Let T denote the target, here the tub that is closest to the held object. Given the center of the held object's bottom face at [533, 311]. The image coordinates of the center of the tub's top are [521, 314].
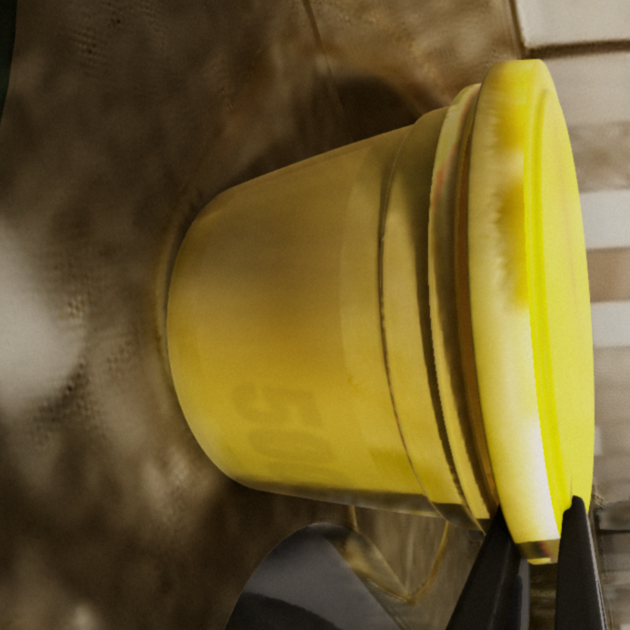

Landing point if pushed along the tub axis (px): [517, 312]
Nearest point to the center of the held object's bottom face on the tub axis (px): [537, 313]
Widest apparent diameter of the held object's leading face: 502 px
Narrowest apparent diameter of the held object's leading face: 93 px
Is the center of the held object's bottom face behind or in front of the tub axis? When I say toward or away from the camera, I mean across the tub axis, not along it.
In front
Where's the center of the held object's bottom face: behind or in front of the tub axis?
In front
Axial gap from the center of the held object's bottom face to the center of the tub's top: 4 mm
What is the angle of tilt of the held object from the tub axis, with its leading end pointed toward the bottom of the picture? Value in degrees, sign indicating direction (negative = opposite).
0.0
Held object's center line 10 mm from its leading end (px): [575, 309]
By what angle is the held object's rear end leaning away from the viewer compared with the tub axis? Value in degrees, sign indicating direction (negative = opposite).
0.2
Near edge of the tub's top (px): [454, 319]
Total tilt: 0.2°
